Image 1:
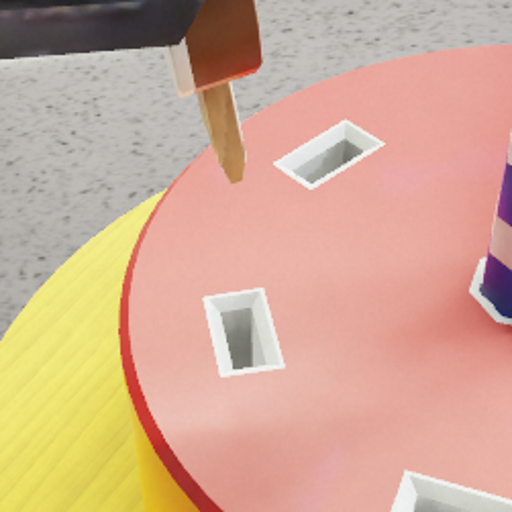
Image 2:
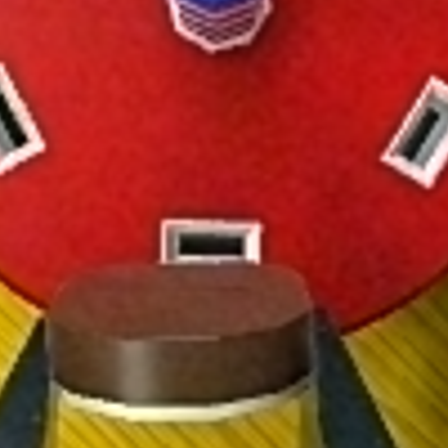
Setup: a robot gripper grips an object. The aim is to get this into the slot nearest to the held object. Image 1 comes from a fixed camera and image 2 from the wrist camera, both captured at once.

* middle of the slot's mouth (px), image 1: (242, 331)
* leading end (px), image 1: (230, 163)
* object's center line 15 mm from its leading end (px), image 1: (205, 54)
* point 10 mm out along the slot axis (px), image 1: (241, 277)
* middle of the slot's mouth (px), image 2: (210, 249)
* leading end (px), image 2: (192, 266)
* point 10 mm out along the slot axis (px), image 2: (210, 254)
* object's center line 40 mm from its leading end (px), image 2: (178, 353)
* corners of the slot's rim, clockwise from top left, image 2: (170, 227), (252, 230), (251, 271), (169, 268)
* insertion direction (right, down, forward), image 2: [0.03, -0.07, 1.00]
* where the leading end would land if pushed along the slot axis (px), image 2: (196, 253)
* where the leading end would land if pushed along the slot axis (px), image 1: (235, 319)
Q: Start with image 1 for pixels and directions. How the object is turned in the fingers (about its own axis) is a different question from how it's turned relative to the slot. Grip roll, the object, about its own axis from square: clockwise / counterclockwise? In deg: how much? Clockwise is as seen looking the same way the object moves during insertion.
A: counterclockwise, 3°
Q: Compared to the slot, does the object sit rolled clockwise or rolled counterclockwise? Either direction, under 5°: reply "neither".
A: neither
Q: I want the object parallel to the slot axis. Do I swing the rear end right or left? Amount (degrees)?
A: right, 8°
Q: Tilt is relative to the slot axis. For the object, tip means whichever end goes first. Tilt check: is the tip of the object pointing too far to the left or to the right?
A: right
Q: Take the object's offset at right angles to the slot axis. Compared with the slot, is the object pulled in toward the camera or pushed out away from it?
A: Pushed out
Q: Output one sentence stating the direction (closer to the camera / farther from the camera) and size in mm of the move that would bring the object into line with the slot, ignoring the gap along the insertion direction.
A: Move it 2 mm closer to the camera.
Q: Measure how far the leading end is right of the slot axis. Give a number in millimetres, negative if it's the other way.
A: -1
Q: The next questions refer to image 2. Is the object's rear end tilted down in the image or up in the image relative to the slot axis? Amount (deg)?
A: down, 8°
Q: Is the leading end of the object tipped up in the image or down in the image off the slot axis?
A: up
